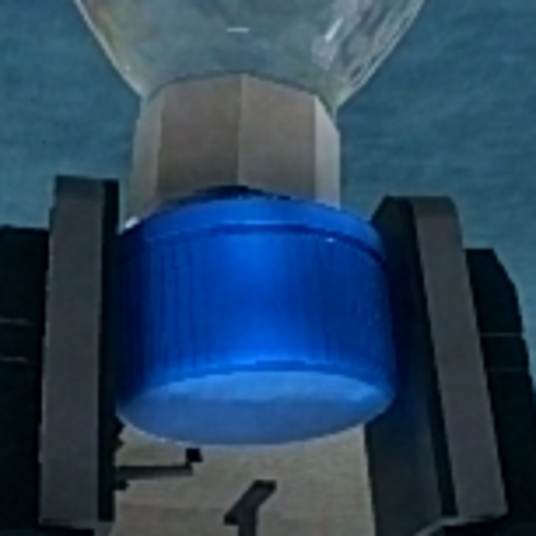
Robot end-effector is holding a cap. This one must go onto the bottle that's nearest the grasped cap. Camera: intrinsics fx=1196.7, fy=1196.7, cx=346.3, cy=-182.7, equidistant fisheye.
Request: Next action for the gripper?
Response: Tilt the cap's rear end 5° left, pivoting on its leading end. Shift the cap 1.5 mm left and 7.9 mm away from the camera. Then push it straight on.

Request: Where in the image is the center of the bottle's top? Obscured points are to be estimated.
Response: (232,233)

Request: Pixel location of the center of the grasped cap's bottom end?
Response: (244,259)

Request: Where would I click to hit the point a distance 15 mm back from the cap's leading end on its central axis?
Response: (253,386)

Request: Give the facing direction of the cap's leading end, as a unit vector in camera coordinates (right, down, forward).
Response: [-0.10, -0.70, 0.71]

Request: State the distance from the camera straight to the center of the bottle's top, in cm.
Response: 14.4 cm

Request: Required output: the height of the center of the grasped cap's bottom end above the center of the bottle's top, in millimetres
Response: 7.0 mm

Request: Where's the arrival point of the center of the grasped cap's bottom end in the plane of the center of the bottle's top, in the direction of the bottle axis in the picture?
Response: (246,204)
